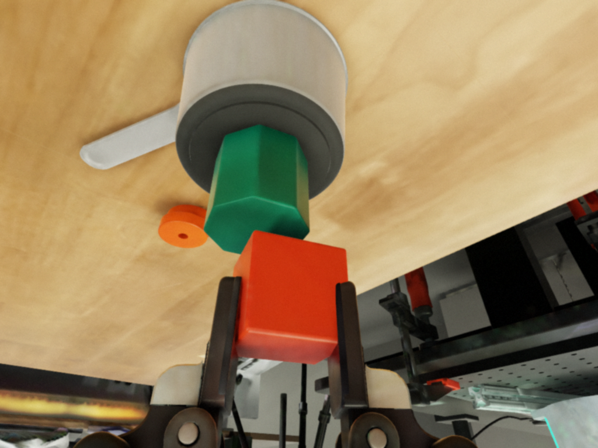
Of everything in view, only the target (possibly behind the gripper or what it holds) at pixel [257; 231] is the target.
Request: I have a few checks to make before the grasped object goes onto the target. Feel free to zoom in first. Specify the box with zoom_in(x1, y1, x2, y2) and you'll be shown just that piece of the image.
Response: zoom_in(110, 140, 410, 440)
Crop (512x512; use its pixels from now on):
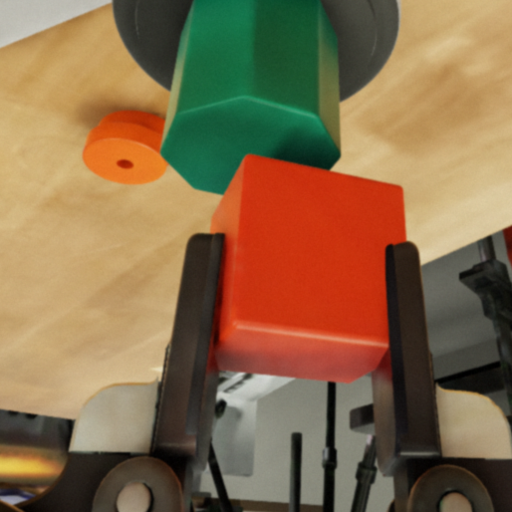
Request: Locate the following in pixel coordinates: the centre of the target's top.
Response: (251, 156)
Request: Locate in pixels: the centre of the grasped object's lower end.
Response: (304, 200)
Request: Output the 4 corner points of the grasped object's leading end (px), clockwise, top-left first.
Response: (246, 149), (406, 183), (349, 239), (211, 215)
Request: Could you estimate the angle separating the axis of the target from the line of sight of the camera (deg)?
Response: 55°
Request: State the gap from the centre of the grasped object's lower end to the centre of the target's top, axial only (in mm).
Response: 10.8 mm
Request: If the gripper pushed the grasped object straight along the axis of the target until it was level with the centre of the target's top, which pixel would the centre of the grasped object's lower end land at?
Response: (304, 157)
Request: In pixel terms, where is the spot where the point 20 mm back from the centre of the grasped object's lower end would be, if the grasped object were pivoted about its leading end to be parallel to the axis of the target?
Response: (303, 289)
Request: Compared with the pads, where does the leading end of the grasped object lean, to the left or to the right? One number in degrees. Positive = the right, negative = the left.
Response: 0
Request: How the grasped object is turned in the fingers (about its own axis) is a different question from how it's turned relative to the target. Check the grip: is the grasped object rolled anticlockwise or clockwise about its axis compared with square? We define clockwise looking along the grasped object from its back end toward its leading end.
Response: Clockwise
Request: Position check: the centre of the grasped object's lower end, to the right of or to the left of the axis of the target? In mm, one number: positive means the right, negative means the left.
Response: 11.7
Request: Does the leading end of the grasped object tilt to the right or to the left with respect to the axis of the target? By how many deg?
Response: Right, 1°
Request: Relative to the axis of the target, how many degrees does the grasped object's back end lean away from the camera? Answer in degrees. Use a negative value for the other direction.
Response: 2
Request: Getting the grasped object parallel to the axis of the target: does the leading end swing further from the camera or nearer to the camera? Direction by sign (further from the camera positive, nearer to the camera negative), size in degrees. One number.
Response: 2
